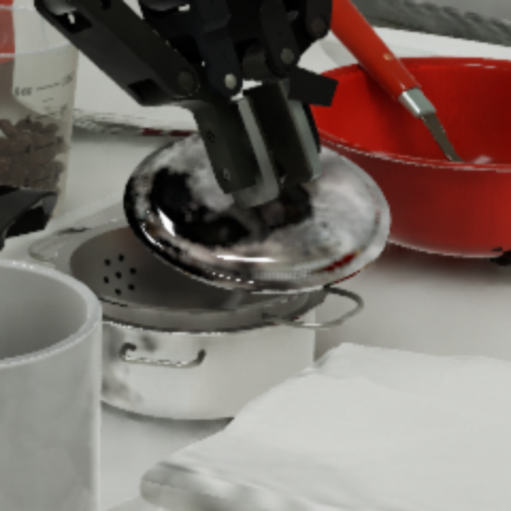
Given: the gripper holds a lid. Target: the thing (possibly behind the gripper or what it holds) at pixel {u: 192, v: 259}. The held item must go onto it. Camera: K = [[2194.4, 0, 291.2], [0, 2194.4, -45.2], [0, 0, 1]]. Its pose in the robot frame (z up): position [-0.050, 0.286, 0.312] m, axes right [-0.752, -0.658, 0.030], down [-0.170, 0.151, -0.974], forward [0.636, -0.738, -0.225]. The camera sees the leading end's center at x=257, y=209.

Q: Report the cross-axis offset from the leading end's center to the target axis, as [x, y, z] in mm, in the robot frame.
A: [21.0, 11.5, 0.0]

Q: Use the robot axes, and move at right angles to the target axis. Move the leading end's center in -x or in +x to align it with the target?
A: +x

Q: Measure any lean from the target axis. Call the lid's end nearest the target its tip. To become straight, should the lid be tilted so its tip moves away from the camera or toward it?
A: It should be tilted so its tip moves toward the camera.

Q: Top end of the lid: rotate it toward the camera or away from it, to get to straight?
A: Away
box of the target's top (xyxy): [54, 212, 329, 312]

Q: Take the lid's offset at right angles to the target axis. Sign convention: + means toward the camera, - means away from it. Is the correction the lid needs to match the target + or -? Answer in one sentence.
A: The correction is -.

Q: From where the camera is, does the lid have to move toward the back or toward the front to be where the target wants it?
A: back

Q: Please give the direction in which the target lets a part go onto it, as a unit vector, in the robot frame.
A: [0.00, 0.00, -1.00]

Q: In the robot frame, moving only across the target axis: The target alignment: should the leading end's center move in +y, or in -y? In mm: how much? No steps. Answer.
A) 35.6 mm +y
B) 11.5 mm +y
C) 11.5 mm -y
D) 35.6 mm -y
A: B
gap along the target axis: 22.1 mm
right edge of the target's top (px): x=330, y=262

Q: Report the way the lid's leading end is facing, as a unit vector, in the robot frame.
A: [0.25, -0.16, -0.96]
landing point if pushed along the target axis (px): x=255, y=266
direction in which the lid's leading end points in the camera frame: [-0.11, 0.86, 0.49]
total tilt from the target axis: 17°
